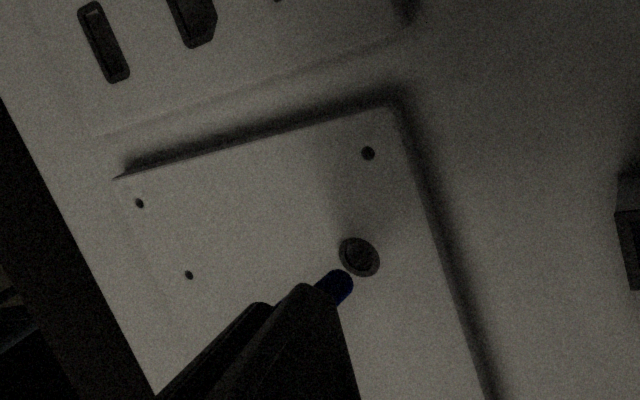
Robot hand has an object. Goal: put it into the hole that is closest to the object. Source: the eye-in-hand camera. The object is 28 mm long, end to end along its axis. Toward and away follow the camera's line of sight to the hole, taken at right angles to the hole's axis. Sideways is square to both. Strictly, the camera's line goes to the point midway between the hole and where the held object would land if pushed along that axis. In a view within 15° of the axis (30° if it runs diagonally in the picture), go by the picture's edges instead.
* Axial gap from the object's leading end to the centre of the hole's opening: 9 mm
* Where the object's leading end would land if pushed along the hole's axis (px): (353, 266)

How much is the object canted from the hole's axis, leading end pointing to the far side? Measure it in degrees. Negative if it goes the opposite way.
+12

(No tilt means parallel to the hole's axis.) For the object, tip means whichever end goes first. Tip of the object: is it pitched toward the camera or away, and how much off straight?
Away, 12°
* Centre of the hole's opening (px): (358, 257)
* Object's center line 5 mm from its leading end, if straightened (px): (331, 292)
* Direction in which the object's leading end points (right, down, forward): [0.41, -0.22, 0.89]

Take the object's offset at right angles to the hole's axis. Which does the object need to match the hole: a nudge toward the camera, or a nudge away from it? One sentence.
It needs a nudge toward the camera.

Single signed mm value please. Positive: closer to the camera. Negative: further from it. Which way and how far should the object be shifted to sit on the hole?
4
